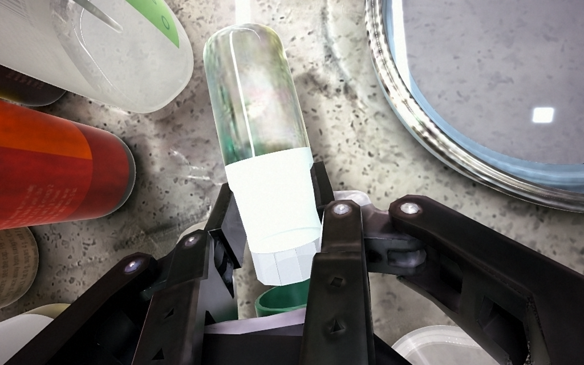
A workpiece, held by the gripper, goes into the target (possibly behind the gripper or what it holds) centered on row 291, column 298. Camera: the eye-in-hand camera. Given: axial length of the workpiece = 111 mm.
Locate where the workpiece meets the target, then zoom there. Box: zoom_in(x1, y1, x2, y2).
zoom_in(110, 15, 460, 365)
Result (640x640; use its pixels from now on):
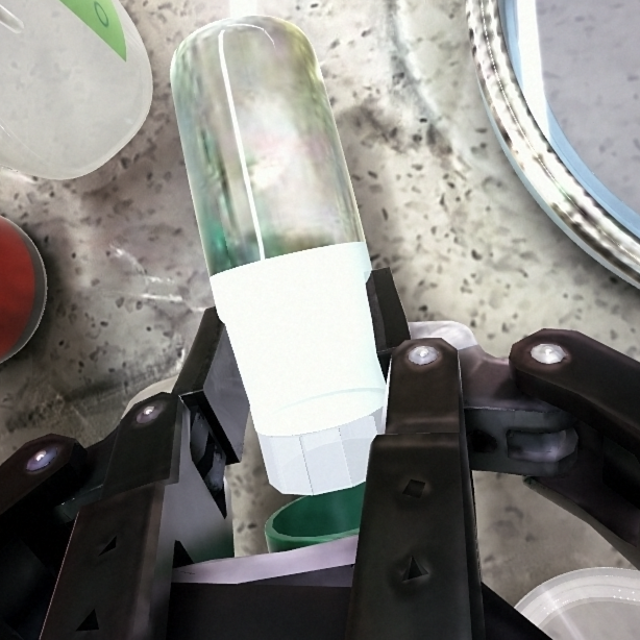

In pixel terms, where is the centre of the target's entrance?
(344, 505)

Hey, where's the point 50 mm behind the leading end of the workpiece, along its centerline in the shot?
(292, 280)

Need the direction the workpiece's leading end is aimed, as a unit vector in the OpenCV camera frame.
[0.23, 0.97, 0.04]

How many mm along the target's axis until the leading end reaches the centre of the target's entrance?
10 mm

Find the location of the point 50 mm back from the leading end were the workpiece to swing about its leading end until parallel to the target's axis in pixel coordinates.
(294, 283)

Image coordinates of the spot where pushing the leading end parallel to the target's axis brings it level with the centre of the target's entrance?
(344, 501)

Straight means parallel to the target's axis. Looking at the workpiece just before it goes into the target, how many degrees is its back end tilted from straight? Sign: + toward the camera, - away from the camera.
+8.6°

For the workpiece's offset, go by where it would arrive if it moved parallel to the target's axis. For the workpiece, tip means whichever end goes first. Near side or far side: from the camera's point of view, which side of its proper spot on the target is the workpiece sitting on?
Far side

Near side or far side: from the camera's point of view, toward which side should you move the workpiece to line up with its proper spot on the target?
Near side

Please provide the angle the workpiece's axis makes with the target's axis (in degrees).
8.6°
